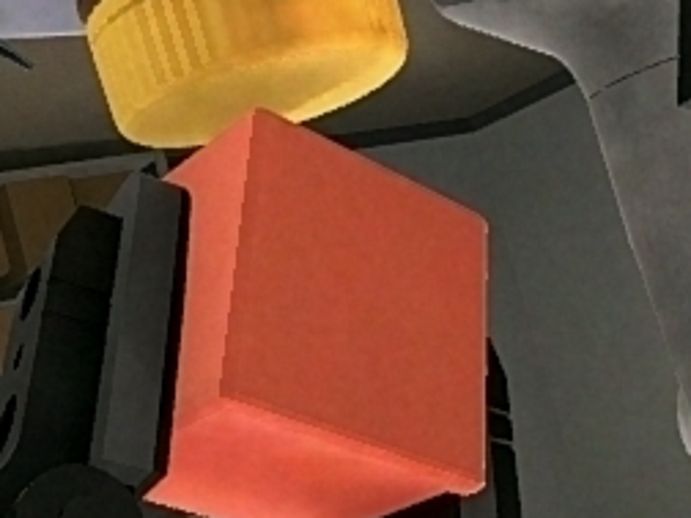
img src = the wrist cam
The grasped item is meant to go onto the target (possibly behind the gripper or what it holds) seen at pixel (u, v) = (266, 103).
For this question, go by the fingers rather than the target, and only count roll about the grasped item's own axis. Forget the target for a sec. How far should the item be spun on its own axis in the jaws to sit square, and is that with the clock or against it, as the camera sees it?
8 degrees against the clock
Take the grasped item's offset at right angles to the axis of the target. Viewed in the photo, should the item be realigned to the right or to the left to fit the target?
Right
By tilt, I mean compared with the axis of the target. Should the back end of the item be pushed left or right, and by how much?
Right, 18°
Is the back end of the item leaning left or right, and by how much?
Left, 18°
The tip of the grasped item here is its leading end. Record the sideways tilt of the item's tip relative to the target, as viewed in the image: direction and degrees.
Right, 18°
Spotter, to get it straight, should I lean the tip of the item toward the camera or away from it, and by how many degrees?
Toward the camera, 25°
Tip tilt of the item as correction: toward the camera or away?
As correction, the tip should be tilted 25° toward the camera.
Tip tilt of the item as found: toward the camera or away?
As found, the tip is tilted 25° away from the camera.
